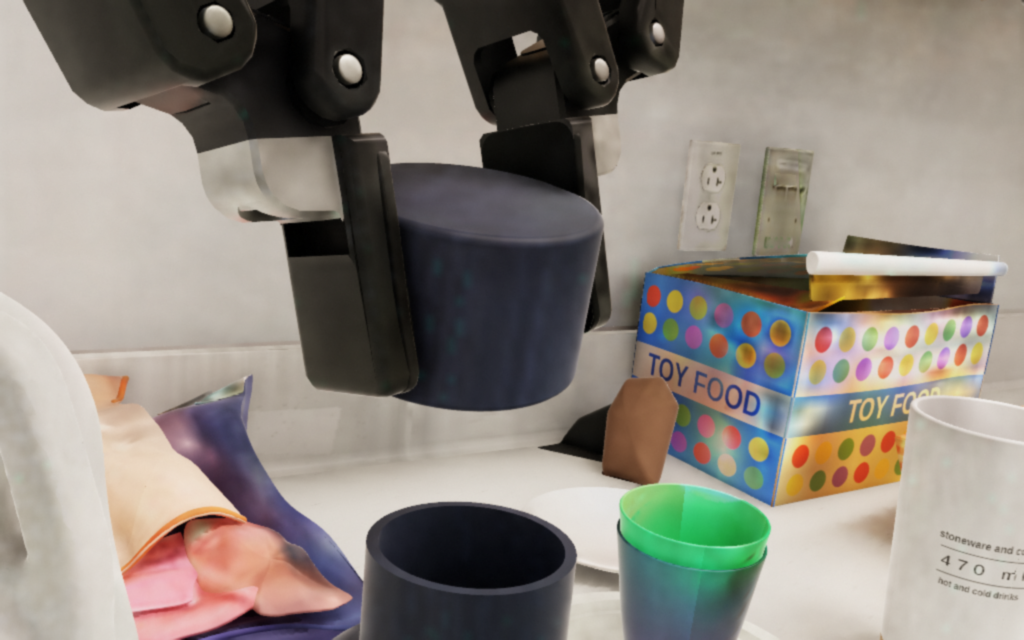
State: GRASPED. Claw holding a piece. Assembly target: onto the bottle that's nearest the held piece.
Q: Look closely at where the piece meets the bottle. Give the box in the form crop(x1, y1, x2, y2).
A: crop(170, 40, 770, 640)
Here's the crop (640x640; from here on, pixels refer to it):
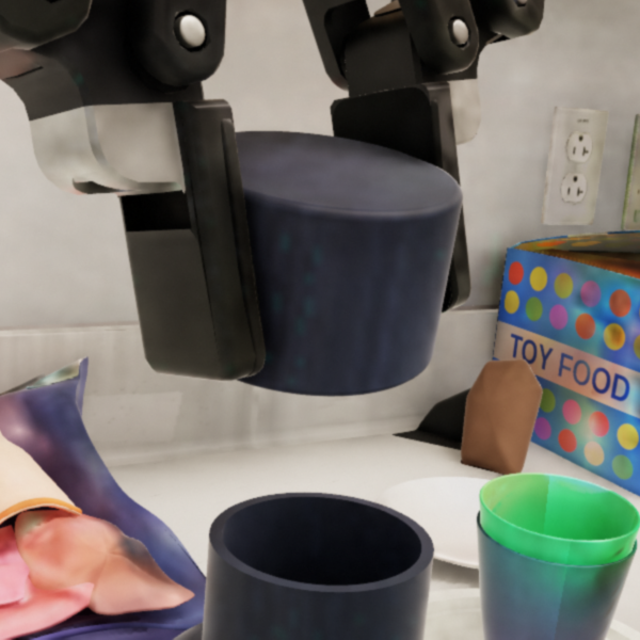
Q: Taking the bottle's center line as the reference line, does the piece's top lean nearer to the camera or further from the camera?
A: Nearer
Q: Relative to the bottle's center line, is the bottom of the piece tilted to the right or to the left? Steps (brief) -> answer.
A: Bottom at (302, 334)
20 mm back along its center line: (318, 217)
If it were straight, that would be at (313, 211)
The difference has a component of 6.4 px to the right
At about 6.46 px/mm, that's 6.4 / 6.46 = 1.0 mm
Its top leans asin(1.0 / 20) = 3° that way, so its bottom points to the left
Answer: Left
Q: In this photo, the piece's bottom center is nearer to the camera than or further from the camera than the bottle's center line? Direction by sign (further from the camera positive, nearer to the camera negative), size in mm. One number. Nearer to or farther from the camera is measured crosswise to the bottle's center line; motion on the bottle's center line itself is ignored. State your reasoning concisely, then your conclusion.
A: Bottom at (302, 334), bottle at (322, 536)
Gap along the axis ≈ 31.9 mm
Pushed straight on, it lands at (286, 520)
Its miss has a component of 14.0 px further from the camera
Scale that way ≈ 2.59 px/mm
Offset = 14.0 / 2.59 = 5.4 mm
Answer: 5.4
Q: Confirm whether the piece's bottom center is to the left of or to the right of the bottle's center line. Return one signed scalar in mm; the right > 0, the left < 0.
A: -6.1
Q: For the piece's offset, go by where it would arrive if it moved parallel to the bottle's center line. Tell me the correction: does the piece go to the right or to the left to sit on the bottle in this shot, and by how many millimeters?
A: To the right, 6.1 millimeters
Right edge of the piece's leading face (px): (432, 352)
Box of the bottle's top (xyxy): [208, 492, 433, 592]
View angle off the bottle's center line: 65°
